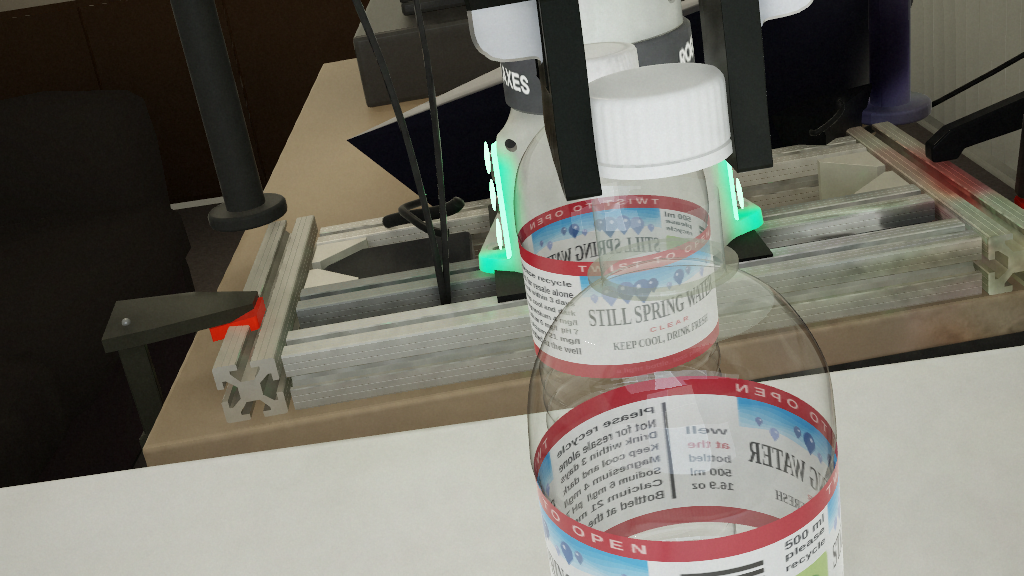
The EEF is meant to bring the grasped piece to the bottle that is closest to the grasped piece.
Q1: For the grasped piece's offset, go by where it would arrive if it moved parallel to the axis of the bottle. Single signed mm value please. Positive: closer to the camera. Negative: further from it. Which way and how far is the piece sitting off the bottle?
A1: -1.1

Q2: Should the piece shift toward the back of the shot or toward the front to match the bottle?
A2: Toward the front

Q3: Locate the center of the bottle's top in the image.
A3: [661, 263]

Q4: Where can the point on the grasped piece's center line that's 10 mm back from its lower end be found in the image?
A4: [653, 104]

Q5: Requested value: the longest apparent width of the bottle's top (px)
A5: 152 px

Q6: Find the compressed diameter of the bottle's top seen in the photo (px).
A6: 55 px

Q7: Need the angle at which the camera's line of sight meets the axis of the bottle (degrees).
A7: 69°

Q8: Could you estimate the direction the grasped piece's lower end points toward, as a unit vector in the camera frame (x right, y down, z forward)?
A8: [0.15, 0.91, 0.37]

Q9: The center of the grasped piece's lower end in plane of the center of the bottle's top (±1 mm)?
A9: No

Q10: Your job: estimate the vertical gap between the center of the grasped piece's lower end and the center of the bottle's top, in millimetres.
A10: 21.5 mm

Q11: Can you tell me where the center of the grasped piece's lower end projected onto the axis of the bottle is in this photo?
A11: [650, 158]

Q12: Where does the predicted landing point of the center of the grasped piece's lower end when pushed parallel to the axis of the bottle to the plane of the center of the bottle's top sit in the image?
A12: [669, 260]

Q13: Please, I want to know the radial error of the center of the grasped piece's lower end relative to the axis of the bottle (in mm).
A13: 1.9 mm
